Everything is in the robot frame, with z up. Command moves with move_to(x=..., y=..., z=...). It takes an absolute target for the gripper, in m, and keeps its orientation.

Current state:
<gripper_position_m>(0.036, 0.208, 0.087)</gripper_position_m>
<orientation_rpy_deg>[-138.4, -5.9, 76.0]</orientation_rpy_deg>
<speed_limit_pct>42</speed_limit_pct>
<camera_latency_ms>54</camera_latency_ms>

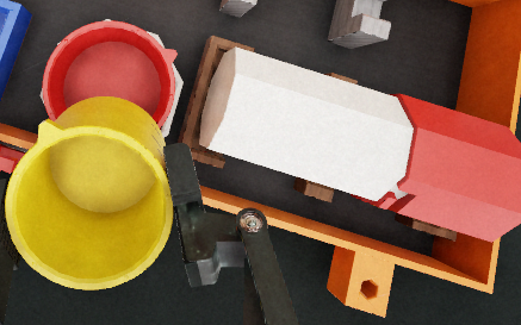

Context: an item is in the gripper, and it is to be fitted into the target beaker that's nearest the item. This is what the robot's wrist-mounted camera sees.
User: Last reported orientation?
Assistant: [-138.4, -5.9, 76.0]
